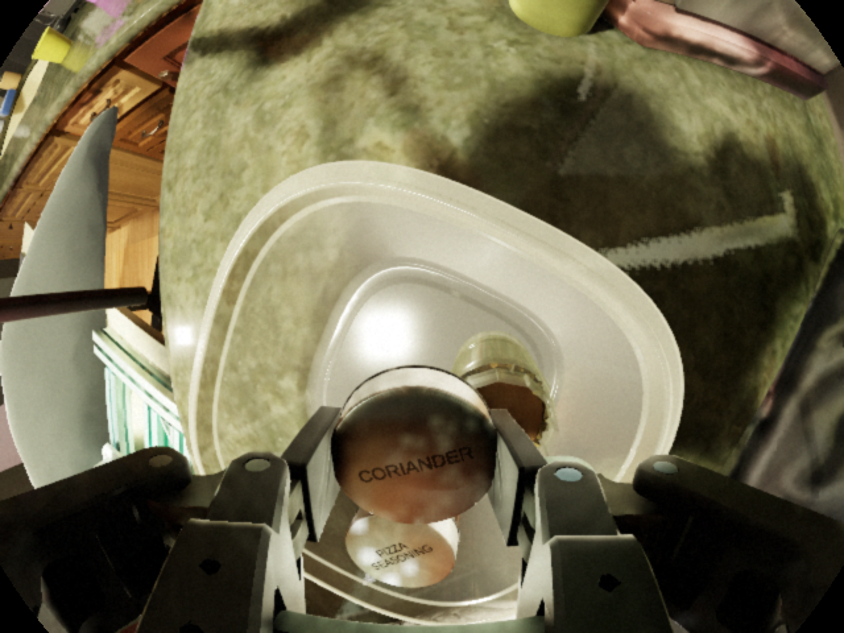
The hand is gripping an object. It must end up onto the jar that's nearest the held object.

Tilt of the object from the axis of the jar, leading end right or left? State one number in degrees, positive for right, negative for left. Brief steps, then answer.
Leading end at (415, 437)
10 mm back along its center line: (415, 456)
If it were straight, that would be at (408, 453)
The difference has a component of 7.4 px right
At about 3.83 px/mm, that's 7.4 / 3.83 = 1.9 mm
Its tail end leans asin(1.9 / 10) = 11° that way, so its leading end points left
=> -11
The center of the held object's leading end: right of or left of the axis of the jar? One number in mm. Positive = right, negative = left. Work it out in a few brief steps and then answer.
Leading end at (415, 437), jar at (499, 436)
Gap along the axis ≈ 8.7 mm
Pushed straight on, it lands at (421, 425)
Its miss has a component of 79.1 px left
Scale that way ≈ 3.26 px/mm
Offset = 79.1 / 3.26 = 24.3 mm
=> -24.3
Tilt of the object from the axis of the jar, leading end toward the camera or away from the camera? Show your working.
Leading end at (415, 437)
10 mm back along its center line: (415, 456)
If it were straight, that would be at (408, 453)
The difference has a component of 1.4 px away from the camera
At about 3.22 px/mm, that's 1.4 / 3.22 = 0.4 mm
Its tail end leans asin(0.4 / 10) = 2° that way, so its leading end points toward the camera
=> Toward
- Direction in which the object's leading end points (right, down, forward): [-0.01, -0.17, 0.99]
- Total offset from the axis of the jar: 24.3 mm
